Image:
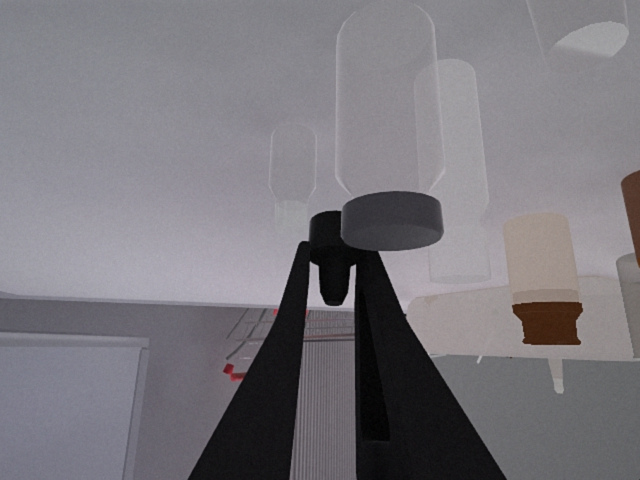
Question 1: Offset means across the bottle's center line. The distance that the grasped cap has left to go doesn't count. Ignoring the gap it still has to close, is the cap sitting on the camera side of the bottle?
Yes

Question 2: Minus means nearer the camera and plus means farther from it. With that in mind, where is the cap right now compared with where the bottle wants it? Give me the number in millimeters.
-21 mm

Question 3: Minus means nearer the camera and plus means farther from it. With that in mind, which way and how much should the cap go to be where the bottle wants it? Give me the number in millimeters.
+21 mm

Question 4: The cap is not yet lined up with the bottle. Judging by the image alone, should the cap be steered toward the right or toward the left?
Toward the left

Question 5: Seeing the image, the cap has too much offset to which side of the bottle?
The right

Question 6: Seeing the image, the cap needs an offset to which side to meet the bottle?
The left

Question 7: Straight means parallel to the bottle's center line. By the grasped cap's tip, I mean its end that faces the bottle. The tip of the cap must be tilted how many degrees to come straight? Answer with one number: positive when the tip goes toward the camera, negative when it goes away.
+12°

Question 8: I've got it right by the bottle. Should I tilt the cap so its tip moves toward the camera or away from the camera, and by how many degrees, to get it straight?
Tip toward the camera, 12°

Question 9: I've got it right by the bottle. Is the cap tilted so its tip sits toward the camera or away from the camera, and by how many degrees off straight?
Tip away from the camera, 12°
